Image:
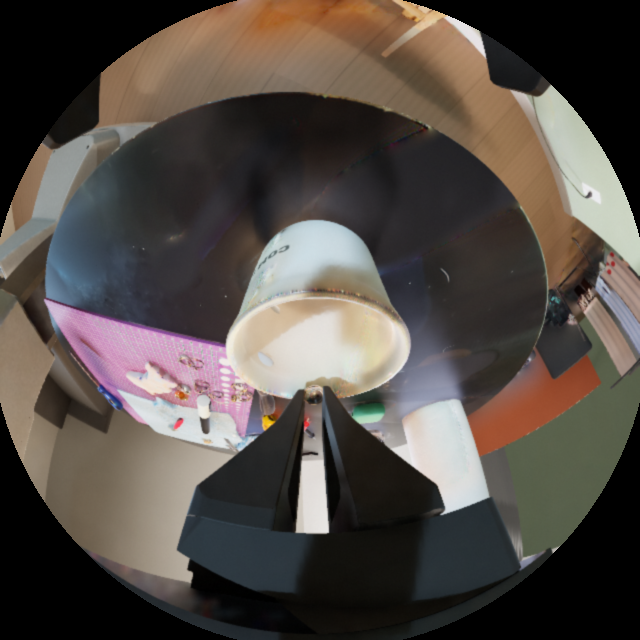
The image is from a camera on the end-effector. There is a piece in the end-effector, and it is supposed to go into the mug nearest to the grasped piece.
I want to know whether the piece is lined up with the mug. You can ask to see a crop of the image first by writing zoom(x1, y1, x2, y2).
zoom(150, 220, 450, 520)
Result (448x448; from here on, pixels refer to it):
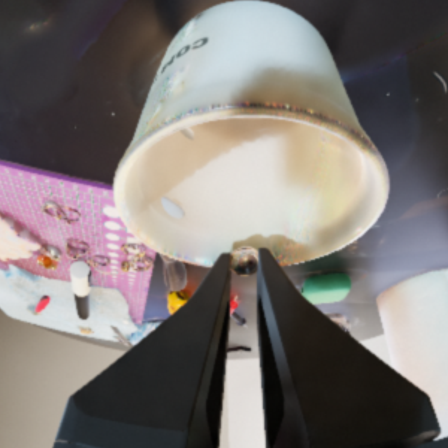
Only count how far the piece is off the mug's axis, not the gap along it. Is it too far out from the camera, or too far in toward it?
Too far out from the camera, 22.9 mm.
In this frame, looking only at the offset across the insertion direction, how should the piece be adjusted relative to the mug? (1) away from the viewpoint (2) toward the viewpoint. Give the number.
2
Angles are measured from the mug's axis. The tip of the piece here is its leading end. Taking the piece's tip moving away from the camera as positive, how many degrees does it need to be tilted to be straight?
-23°
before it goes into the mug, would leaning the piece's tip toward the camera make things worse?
no
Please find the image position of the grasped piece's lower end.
[245, 260]
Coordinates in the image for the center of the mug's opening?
[248, 216]
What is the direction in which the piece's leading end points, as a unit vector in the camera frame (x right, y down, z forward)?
[-0.05, -0.40, 0.91]
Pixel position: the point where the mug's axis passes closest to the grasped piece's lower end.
[249, 225]
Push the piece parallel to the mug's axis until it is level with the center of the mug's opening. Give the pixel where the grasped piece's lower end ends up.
[244, 252]
